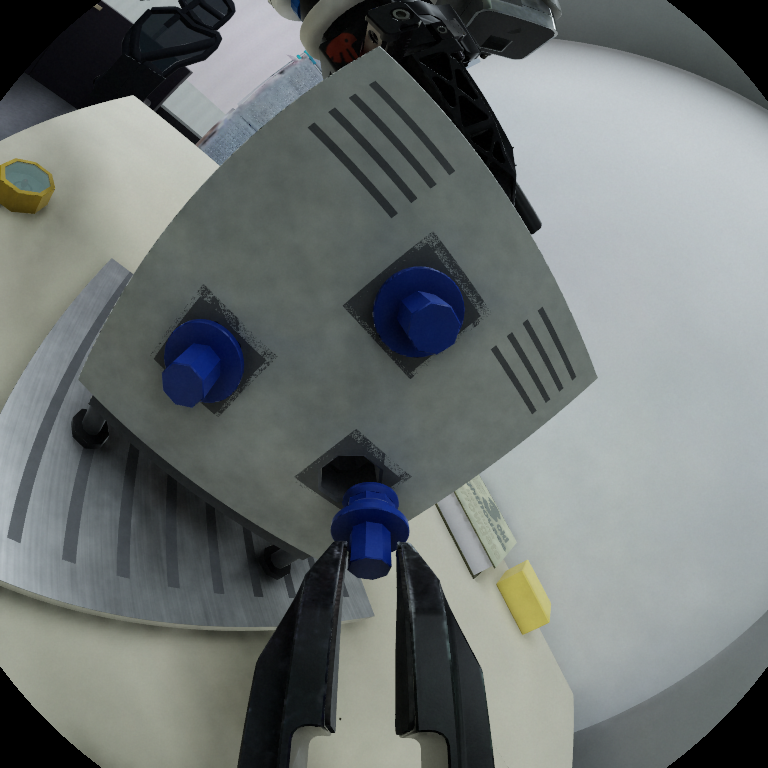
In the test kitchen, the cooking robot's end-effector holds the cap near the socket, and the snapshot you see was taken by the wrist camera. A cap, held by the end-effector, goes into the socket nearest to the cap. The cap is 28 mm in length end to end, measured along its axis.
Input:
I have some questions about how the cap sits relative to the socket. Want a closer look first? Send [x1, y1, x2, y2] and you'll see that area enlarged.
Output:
[250, 410, 460, 620]
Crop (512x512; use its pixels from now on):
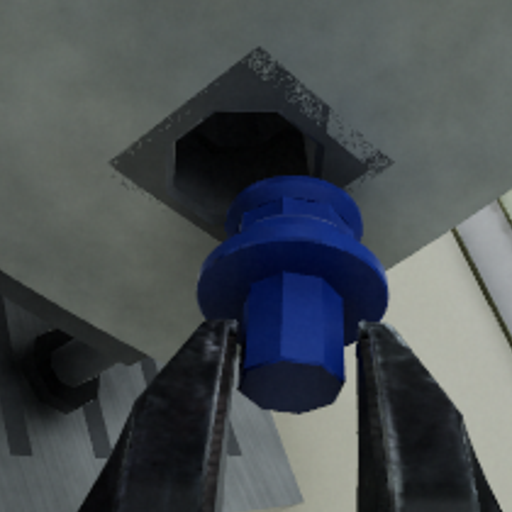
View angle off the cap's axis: 44.4 deg
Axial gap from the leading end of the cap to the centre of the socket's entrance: 3 mm
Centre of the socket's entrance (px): (243,170)
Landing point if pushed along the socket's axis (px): (291,197)
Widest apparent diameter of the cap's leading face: 128 px
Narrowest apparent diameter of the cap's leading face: 90 px

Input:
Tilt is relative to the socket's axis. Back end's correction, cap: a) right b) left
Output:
a

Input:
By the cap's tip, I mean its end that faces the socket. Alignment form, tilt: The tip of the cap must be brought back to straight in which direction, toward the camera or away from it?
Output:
The tip must be brought back 2.0° toward the camera.

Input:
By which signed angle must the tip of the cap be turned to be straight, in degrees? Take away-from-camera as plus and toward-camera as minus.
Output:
-2.0°

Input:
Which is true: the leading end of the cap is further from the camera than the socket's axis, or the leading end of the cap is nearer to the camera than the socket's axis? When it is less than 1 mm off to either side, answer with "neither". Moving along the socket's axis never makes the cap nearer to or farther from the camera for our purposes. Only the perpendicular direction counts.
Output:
Further

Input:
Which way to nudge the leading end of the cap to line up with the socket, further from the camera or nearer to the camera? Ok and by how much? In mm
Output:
Nearer, 6 mm
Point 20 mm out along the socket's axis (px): (252,287)
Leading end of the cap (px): (294,215)
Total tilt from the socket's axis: 6.8 deg
